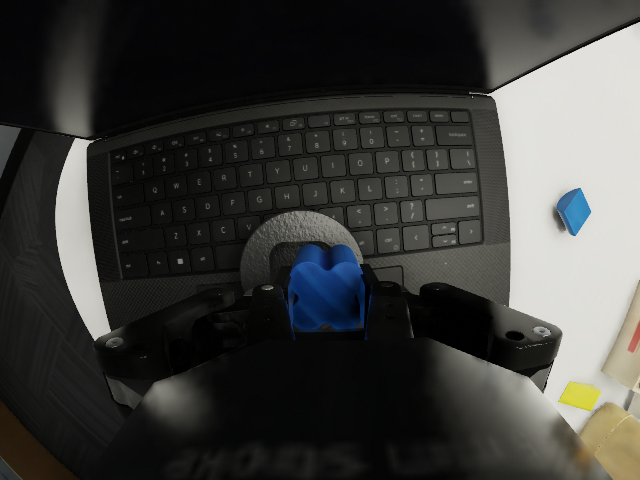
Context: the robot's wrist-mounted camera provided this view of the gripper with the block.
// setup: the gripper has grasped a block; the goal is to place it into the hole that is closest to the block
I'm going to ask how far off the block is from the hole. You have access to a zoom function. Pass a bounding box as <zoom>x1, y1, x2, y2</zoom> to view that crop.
<zoom>210, 140, 430, 360</zoom>
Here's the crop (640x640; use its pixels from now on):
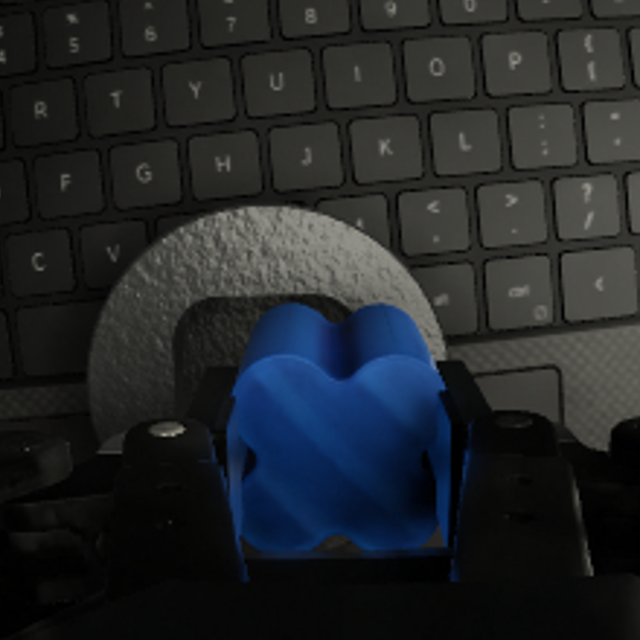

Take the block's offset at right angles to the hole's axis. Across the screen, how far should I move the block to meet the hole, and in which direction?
14 mm to the left

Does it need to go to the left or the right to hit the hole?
left

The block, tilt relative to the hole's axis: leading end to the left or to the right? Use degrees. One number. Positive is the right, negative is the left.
1

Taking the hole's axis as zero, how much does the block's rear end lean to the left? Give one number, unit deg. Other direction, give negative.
1

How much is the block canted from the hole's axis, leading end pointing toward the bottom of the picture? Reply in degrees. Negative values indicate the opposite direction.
-5

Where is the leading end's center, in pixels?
[335, 387]

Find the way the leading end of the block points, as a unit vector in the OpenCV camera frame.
[0.00, -0.18, 0.98]

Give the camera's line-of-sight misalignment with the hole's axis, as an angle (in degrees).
12

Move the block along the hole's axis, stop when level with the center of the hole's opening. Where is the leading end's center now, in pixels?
[334, 383]
